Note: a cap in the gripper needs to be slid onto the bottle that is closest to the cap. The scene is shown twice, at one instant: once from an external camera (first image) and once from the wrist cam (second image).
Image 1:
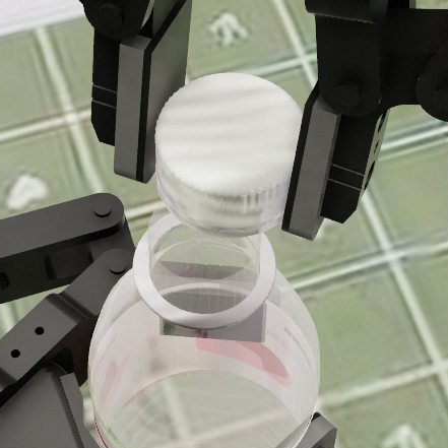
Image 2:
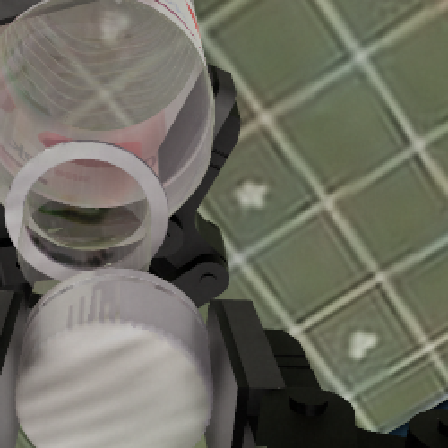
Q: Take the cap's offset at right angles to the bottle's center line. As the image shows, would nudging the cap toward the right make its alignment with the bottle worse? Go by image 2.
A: Yes
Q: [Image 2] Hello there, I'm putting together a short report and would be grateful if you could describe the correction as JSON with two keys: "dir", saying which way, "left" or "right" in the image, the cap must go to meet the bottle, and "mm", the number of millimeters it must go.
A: {"dir": "left", "mm": 6}
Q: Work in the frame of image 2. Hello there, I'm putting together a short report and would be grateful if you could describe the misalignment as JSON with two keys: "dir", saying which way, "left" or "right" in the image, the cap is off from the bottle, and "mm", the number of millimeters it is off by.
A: {"dir": "right", "mm": 6}
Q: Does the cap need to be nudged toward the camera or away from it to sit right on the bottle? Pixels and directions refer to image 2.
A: Toward it
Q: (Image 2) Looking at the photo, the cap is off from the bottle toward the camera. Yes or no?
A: No
